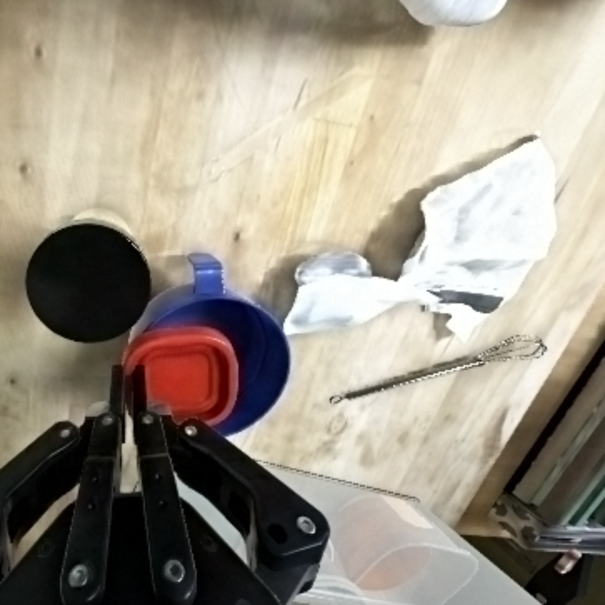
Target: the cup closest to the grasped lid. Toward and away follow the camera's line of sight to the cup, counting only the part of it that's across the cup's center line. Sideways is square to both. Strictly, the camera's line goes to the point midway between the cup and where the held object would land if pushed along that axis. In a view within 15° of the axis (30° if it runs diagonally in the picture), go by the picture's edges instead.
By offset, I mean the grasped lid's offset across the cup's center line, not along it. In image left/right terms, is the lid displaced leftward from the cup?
Yes

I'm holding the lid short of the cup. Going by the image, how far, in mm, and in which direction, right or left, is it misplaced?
21 mm, left

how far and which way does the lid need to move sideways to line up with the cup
21 mm right

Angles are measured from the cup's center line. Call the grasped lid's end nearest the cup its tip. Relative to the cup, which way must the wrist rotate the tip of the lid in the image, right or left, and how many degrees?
Left, 4 degrees

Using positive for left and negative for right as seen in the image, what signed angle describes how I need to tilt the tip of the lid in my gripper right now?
4°

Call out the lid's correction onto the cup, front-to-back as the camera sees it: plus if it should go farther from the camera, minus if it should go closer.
+13 mm

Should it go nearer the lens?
No
